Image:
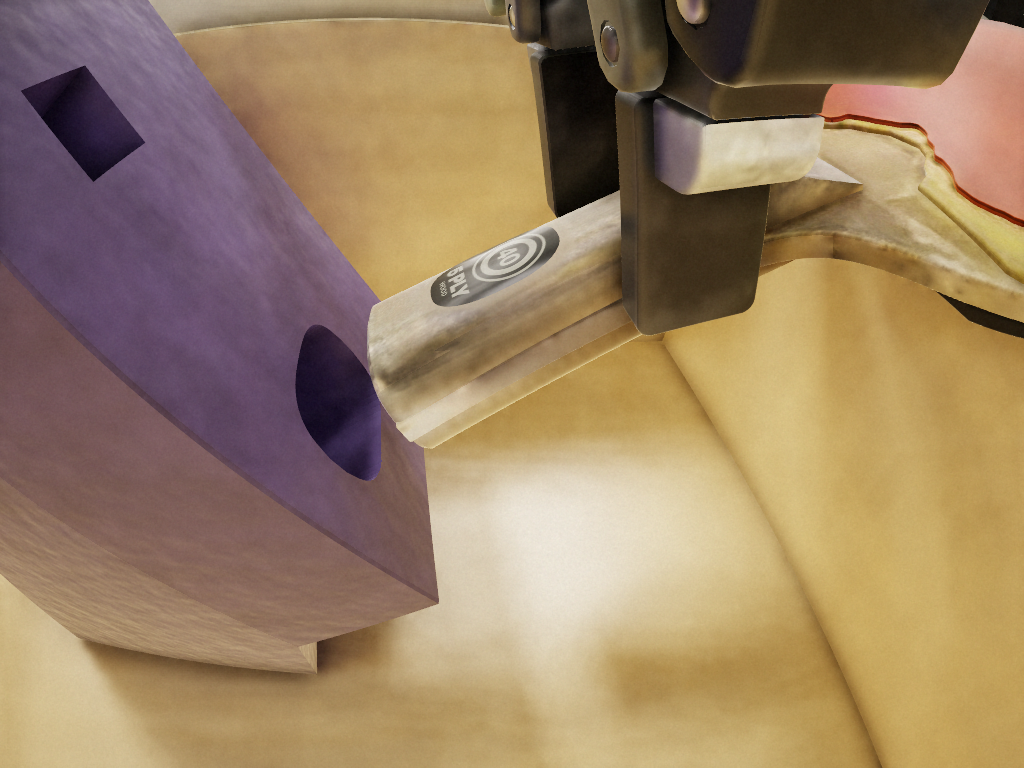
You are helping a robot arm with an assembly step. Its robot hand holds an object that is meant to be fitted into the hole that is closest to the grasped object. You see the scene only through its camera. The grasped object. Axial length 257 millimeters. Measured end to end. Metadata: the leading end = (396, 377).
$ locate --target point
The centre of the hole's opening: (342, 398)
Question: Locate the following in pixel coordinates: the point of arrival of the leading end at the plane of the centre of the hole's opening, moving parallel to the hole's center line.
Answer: (344, 405)
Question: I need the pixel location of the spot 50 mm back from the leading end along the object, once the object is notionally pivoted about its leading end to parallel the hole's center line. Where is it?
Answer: (617, 262)
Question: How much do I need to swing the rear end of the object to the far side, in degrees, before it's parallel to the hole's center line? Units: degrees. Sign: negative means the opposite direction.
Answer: -1.2
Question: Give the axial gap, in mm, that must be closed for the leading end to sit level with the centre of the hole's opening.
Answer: 13.8 mm
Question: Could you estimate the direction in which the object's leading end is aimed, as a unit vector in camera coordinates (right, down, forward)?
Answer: [-0.89, 0.42, 0.16]
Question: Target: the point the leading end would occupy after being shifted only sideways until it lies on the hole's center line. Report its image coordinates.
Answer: (394, 370)
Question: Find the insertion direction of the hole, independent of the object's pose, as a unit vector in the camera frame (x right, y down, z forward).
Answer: [-0.88, 0.44, 0.18]
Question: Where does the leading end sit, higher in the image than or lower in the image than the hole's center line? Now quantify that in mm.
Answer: Lower, 1.4 mm
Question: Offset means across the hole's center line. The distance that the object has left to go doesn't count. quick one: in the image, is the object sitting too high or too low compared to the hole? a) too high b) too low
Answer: b
